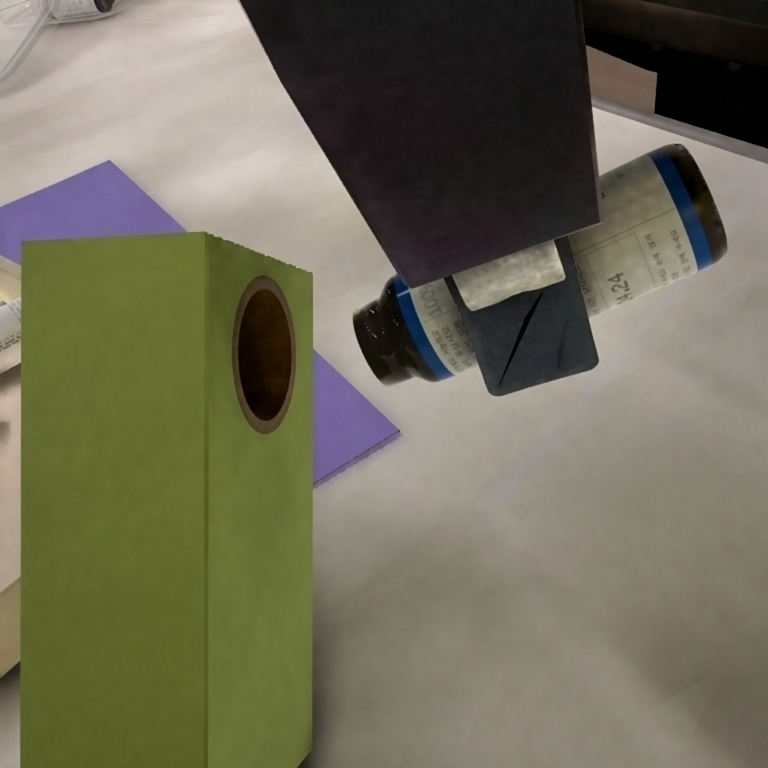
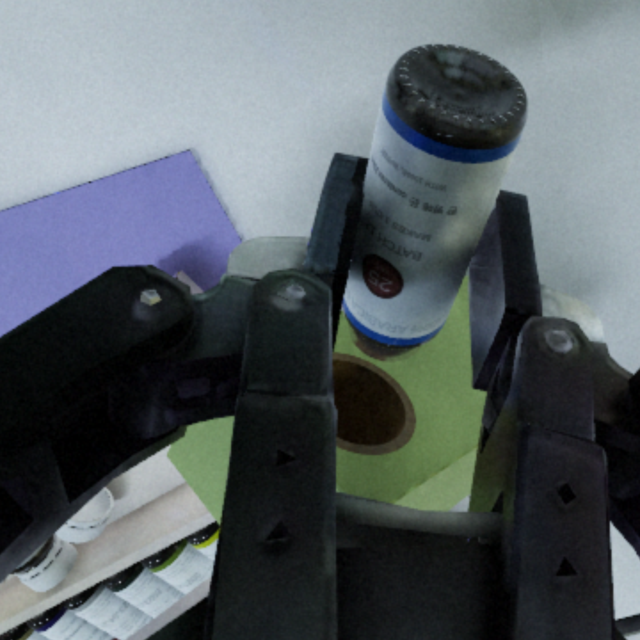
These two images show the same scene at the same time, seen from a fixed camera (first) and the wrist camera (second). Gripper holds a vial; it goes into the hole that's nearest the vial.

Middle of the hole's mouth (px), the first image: [267, 355]
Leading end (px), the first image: [374, 347]
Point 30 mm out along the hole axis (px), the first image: [400, 353]
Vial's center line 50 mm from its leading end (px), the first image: [600, 245]
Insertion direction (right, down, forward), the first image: [-0.96, 0.00, 0.26]
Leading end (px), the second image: [387, 328]
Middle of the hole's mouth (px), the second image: [354, 400]
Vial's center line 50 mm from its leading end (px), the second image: [434, 173]
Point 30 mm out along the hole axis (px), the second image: [404, 311]
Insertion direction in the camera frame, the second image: [-0.47, 0.78, 0.42]
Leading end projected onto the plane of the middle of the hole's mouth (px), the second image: [347, 399]
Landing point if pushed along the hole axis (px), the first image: [268, 349]
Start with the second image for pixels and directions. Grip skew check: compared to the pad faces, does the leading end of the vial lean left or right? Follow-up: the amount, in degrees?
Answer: 0 degrees
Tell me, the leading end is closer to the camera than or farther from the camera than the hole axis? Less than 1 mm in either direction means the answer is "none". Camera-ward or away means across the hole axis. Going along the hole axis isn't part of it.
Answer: none
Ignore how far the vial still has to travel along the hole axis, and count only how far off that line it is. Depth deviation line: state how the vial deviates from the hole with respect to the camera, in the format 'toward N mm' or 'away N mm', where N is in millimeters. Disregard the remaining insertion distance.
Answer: toward 0.7 mm
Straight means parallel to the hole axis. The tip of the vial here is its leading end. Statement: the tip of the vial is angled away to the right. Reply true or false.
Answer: true
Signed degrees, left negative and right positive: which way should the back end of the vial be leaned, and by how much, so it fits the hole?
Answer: +7°
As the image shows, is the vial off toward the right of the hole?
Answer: No
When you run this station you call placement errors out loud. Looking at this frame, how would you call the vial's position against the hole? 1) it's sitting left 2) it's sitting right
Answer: 1
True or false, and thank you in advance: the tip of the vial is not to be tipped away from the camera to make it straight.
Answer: True
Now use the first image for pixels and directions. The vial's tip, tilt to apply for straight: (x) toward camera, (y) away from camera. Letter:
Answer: x
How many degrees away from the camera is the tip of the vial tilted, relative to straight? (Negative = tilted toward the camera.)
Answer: 2°
